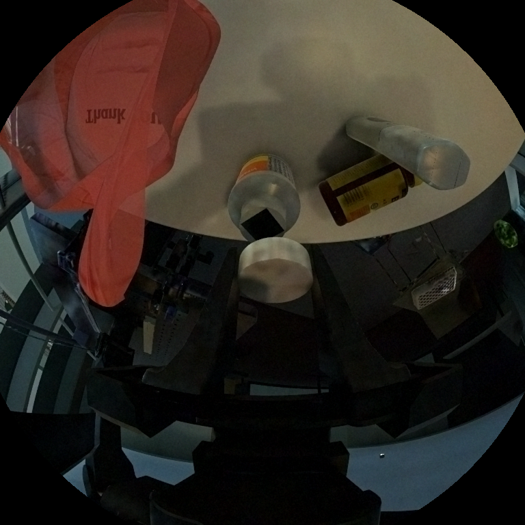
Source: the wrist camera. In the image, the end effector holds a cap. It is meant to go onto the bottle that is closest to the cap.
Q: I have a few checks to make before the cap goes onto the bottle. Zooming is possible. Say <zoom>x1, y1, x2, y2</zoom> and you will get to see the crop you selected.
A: <zoom>220, 170, 360, 310</zoom>
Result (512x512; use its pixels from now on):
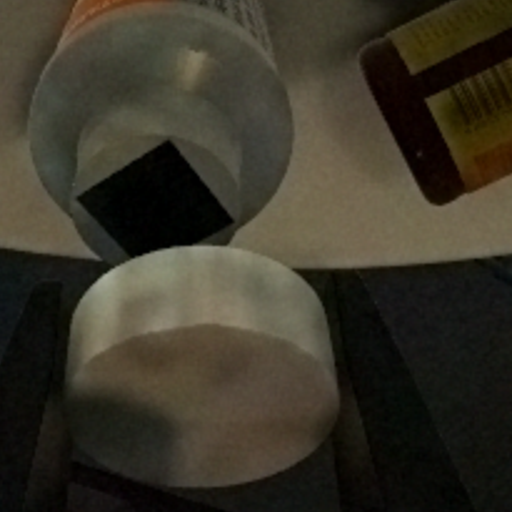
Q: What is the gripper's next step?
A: Tilt the cap's rear end 5° closer to the camera, pivoting on its leading end. Move the cap 7.9 mm left and 3.6 mm closer to the camera. Then slide it straight on.
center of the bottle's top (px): [155, 209]
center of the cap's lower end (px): [199, 342]
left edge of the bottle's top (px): [69, 208]
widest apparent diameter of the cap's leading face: 257 px
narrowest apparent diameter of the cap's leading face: 171 px
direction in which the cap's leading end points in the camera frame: [0.02, -0.75, 0.66]
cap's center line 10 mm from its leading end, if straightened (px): [199, 391]
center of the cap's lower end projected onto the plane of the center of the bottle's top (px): [198, 227]
